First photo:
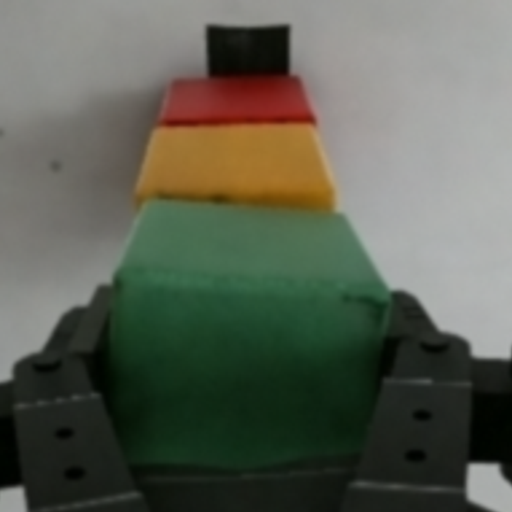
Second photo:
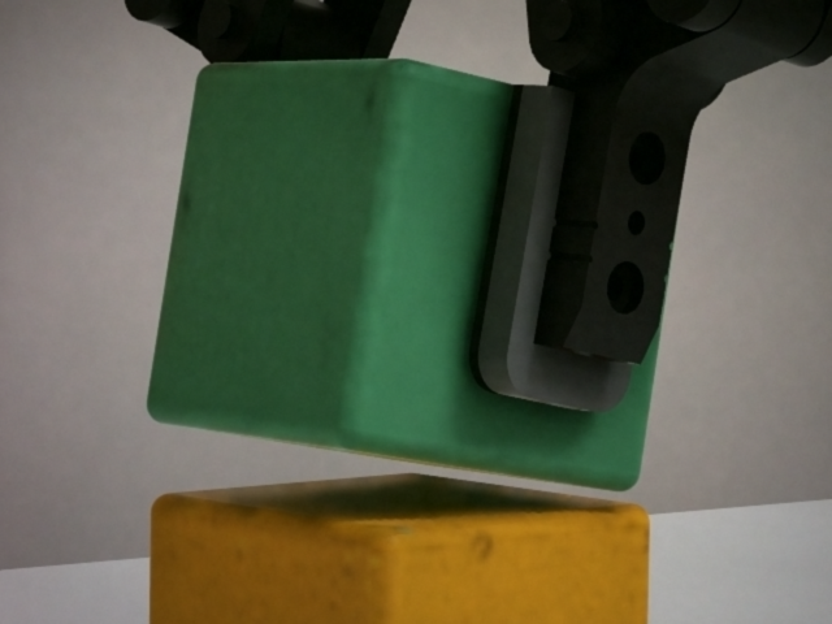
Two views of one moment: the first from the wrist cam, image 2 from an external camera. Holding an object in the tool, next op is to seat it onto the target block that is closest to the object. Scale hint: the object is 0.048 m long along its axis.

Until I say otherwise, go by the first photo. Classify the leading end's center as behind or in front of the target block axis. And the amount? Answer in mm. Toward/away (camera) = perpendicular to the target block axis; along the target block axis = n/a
behind, 2.2 mm

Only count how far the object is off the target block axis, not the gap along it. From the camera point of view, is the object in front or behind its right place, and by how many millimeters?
Behind, 2.2 mm

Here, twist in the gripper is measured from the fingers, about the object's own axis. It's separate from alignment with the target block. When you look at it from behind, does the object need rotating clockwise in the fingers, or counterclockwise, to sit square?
counterclockwise

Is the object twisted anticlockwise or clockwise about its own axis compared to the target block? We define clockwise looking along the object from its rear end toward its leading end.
clockwise

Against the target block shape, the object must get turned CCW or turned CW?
CCW

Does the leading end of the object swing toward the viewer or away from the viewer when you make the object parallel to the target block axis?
toward
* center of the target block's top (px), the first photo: (238, 280)
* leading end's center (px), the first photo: (238, 300)
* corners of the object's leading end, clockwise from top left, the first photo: (144, 196), (348, 211), (324, 390), (137, 378)
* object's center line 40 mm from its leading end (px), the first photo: (242, 384)
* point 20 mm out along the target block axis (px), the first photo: (239, 328)
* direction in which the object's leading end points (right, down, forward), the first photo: [-0.04, -0.17, 0.98]
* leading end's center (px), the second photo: (387, 457)
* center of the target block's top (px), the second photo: (399, 498)
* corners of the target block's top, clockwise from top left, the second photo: (146, 492), (412, 470), (654, 503), (384, 530)
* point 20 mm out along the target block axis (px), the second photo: (402, 343)
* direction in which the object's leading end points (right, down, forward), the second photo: [-0.15, 0.99, -0.05]
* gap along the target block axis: 5.4 mm
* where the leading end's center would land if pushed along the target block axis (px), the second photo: (387, 499)
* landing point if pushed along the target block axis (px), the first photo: (238, 288)

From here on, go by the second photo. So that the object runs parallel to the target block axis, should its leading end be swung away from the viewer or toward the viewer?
away
